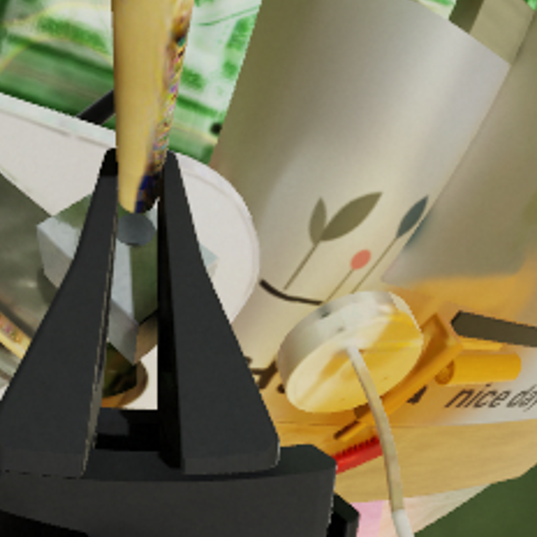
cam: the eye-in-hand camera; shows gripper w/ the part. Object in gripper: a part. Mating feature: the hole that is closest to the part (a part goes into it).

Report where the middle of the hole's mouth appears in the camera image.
(134, 229)

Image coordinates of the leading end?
(137, 196)

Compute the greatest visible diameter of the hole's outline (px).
43

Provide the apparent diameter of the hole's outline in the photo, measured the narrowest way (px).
32

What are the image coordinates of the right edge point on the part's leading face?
(157, 197)

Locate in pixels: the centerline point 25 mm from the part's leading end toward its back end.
(140, 163)

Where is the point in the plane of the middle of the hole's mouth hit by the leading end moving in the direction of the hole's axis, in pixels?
(135, 223)

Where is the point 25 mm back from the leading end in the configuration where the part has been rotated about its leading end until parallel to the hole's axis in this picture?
(142, 133)

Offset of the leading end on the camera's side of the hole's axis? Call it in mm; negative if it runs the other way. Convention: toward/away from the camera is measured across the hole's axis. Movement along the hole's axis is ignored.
-2.7

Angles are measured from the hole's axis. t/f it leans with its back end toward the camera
true

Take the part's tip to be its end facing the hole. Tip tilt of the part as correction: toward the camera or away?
As correction, the tip should be tilted 23.9° toward the camera.

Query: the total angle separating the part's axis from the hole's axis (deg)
23.9
